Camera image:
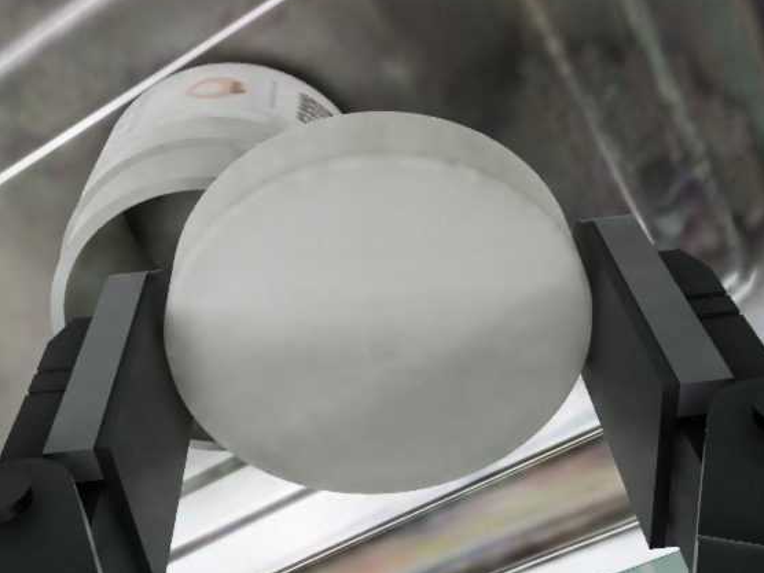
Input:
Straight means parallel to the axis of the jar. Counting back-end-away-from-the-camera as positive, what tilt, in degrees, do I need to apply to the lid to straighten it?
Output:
-4 degrees

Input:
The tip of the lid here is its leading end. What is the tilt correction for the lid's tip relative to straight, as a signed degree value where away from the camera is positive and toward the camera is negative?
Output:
+4°

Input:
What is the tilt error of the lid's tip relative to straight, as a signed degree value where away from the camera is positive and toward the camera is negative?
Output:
-4°

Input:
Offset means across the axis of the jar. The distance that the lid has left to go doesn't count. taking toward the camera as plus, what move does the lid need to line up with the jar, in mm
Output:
-9.1 mm

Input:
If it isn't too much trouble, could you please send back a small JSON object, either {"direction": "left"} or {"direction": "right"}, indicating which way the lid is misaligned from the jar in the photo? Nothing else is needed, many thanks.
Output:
{"direction": "right"}

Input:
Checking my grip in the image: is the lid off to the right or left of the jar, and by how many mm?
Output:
Right, 21.5 mm
